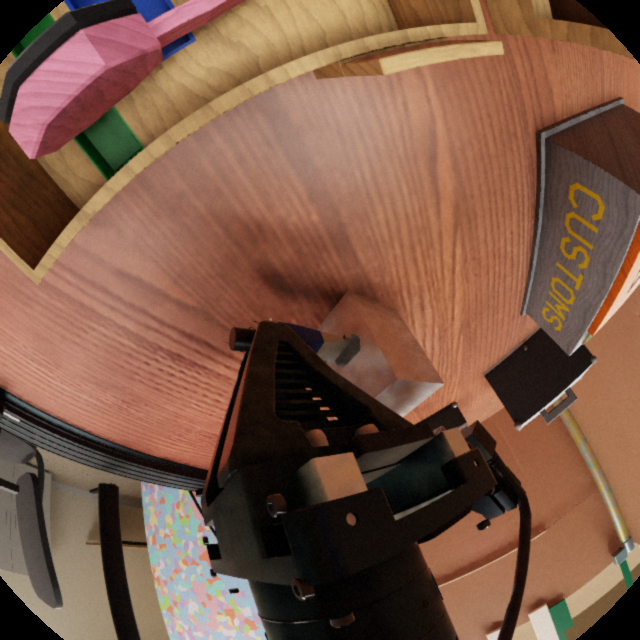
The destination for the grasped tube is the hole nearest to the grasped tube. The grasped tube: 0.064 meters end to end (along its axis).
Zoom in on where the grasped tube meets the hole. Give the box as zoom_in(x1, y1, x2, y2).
zoom_in(210, 240, 440, 470)
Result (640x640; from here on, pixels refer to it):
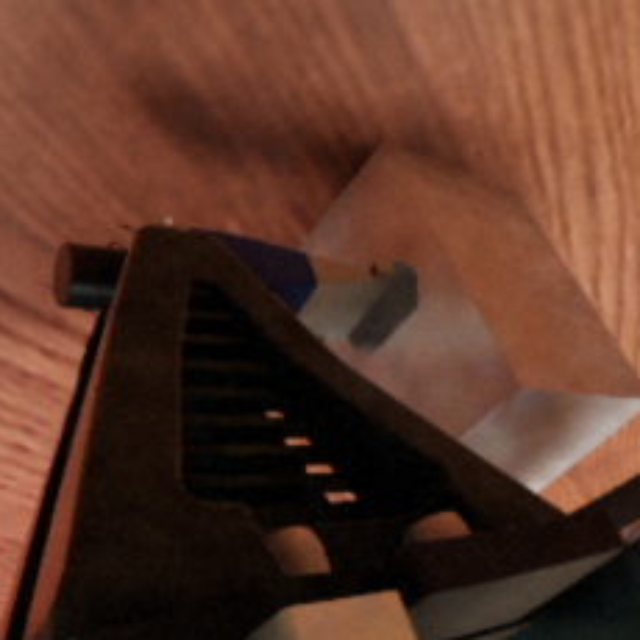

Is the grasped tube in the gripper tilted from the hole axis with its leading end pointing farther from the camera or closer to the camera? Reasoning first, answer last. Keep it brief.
Leading end at (367, 304)
50 mm back along its center line: (138, 282)
If it were straight, that would be at (148, 259)
The difference has a component of 6.2 px farther from the camera
At about 2.45 px/mm, that's 6.2 / 2.45 = 2.5 mm
Its rear end leans asin(2.5 / 50) = 3° that way, so its leading end points closer to the camera
=> closer

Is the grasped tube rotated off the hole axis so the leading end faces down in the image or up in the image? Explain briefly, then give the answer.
Leading end at (367, 304)
50 mm back along its center line: (138, 282)
If it were straight, that would be at (148, 259)
The difference has a component of 25.4 px down in the image
At about 5.84 px/mm, that's 25.4 / 5.84 = 4.3 mm
Its rear end leans asin(4.3 / 50) = 5° that way, so its leading end points up in the image
=> up

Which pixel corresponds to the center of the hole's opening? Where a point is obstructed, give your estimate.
(381, 309)

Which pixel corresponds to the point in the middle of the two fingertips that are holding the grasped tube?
(154, 273)

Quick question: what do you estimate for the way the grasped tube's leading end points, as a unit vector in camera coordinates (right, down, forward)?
[0.83, 0.13, 0.55]

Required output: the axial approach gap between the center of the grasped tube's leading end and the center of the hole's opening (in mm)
4.3 mm

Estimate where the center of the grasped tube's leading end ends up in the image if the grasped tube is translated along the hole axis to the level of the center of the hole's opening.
(382, 307)
